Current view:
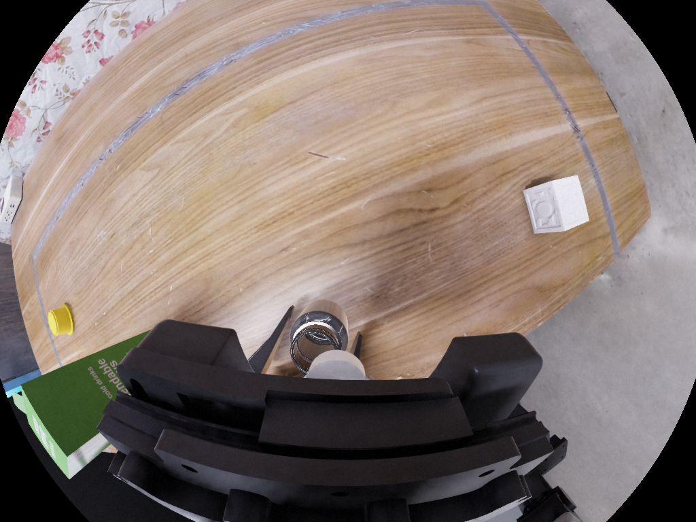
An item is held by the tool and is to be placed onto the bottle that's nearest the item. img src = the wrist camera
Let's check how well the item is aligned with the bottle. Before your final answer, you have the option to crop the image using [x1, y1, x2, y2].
[230, 300, 390, 460]
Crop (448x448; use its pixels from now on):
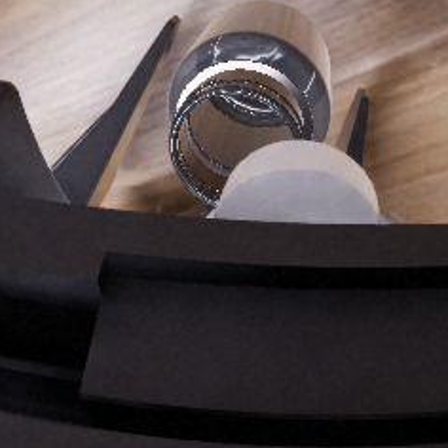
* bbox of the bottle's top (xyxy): [167, 87, 303, 210]
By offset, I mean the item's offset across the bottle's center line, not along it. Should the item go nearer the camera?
Yes
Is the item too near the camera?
No
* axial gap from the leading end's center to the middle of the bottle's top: 7 mm
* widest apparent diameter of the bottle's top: 137 px
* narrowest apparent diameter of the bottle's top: 121 px
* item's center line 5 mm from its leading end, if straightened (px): [298, 222]
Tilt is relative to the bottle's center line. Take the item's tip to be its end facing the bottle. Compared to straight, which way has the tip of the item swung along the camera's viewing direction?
Away from the camera
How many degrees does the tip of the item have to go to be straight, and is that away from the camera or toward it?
4°, toward the camera
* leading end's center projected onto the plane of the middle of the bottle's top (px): [300, 199]
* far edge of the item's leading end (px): [285, 277]
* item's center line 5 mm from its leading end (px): [298, 220]
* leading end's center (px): [299, 212]
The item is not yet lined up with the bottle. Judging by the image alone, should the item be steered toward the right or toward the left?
Toward the left
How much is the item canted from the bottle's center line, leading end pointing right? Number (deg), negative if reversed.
1
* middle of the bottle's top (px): [235, 151]
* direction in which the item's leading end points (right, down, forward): [0.00, 0.04, 1.00]
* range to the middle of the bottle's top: 17.4 cm
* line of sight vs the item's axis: 24 degrees
